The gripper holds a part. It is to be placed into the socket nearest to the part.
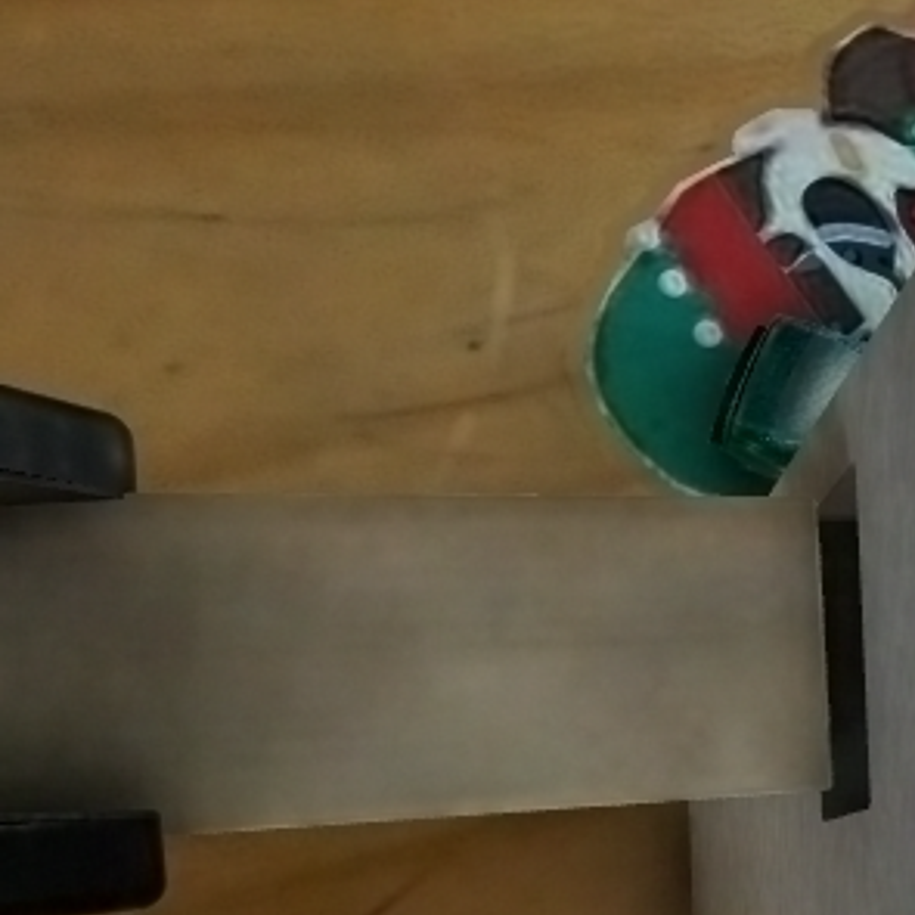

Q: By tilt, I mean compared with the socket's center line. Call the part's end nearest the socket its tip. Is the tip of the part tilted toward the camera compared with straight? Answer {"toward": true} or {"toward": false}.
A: {"toward": false}
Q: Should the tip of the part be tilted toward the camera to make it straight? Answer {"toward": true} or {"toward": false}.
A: {"toward": true}
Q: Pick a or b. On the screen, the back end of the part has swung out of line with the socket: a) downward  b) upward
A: a
